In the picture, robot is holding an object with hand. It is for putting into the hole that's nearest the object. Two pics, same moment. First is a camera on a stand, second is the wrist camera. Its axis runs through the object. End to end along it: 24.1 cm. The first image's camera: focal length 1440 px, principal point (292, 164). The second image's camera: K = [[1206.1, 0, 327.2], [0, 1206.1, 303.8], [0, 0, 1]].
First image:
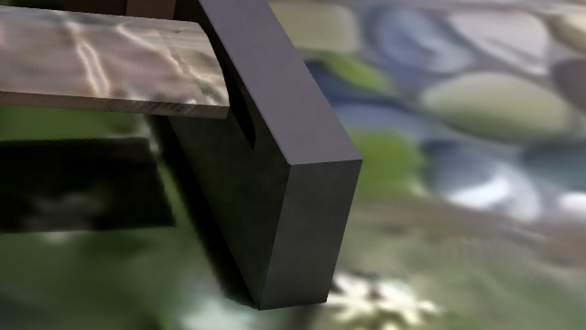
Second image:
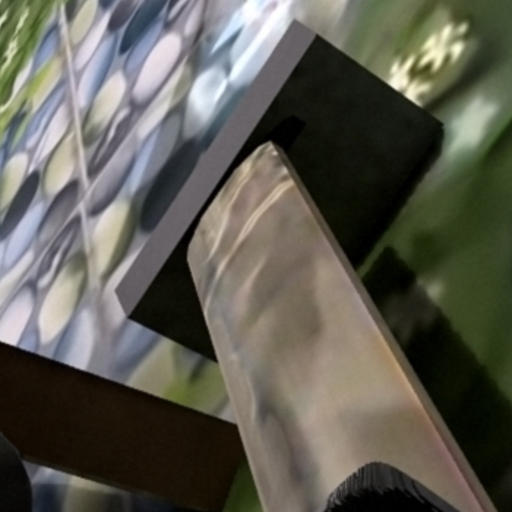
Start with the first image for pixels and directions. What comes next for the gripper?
Tilt the object's back end 7 deg down in the image, pivoting on its leading end. Move the object 8.9 mm down in the image and 5.4 mm toward the camera. Then guide it straight in.
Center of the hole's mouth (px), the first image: (231, 91)
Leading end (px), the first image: (210, 63)
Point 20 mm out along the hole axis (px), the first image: (168, 95)
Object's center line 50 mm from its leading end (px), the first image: (51, 51)
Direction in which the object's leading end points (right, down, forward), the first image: [0.92, 0.04, 0.38]
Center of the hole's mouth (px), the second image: (252, 177)
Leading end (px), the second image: (229, 201)
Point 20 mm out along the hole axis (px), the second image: (270, 198)
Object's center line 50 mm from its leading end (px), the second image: (254, 261)
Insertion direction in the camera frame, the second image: [-0.33, -0.41, 0.85]
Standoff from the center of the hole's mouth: 4.1 mm
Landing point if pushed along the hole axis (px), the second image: (225, 196)
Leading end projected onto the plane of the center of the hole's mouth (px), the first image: (223, 63)
